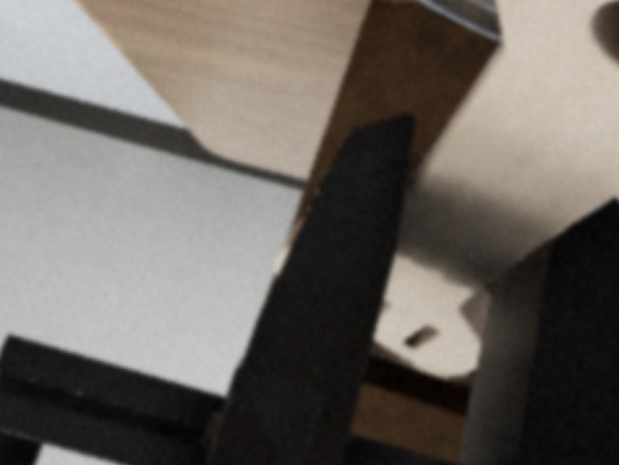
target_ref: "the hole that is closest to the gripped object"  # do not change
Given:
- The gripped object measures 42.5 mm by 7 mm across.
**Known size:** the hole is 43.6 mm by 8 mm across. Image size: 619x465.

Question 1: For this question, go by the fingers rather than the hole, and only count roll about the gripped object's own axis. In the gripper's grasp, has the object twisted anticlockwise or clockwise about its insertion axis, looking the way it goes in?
Clockwise

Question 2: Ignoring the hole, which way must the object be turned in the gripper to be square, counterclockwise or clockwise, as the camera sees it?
It must be turned counterclockwise in the gripper.

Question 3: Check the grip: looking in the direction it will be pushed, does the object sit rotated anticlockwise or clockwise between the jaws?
It sits rotated clockwise between the jaws.

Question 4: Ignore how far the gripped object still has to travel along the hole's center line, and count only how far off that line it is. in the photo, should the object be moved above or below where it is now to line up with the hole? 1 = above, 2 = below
2

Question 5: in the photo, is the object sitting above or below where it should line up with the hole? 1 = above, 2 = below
1

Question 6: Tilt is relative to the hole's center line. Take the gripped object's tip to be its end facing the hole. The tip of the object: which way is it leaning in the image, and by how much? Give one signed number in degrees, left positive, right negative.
4°

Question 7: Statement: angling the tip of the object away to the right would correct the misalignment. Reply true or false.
true

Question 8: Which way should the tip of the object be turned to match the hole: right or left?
Right

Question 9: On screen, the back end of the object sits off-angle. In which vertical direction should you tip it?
Down

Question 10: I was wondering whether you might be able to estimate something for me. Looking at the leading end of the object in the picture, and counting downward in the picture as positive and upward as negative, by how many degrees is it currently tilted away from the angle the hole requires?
+2°

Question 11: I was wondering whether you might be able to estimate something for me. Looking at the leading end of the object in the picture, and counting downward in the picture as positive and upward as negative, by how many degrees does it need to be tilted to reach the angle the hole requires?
-2°

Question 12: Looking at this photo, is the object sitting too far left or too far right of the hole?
It's sitting too far left.

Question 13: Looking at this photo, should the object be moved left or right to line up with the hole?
It should be moved right.

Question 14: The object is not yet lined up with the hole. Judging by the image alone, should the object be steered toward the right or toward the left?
Toward the right

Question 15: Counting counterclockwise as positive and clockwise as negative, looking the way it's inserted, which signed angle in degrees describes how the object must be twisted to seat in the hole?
11°

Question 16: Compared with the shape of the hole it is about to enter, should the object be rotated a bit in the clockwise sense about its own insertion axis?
No

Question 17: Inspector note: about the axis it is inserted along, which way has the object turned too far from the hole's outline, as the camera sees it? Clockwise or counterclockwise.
clockwise
